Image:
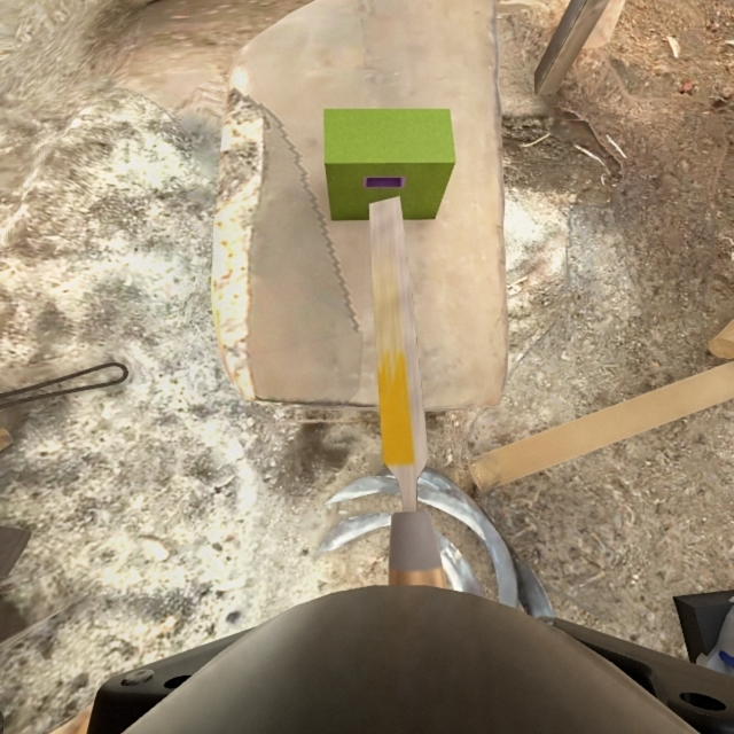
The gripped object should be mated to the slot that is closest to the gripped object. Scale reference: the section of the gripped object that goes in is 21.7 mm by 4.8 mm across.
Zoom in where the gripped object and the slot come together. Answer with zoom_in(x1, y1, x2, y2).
zoom_in(270, 110, 510, 350)
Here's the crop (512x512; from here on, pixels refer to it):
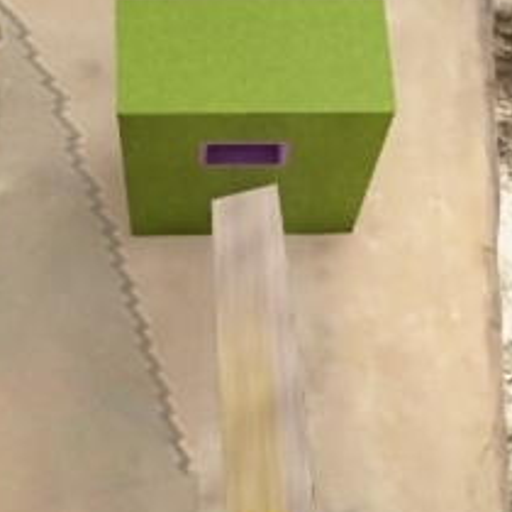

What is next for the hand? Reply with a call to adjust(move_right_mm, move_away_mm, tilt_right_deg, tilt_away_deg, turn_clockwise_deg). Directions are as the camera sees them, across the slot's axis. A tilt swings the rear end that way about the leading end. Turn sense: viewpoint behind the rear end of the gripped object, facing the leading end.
adjust(0.5, 8.2, -1, 10, 16)
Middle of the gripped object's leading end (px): [244, 197]
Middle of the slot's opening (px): [243, 154]
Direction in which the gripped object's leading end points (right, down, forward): [-0.04, -0.93, 0.37]
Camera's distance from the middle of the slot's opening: 26.8 cm
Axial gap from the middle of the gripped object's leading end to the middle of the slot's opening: 23.1 mm
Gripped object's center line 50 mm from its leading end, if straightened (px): [253, 342]
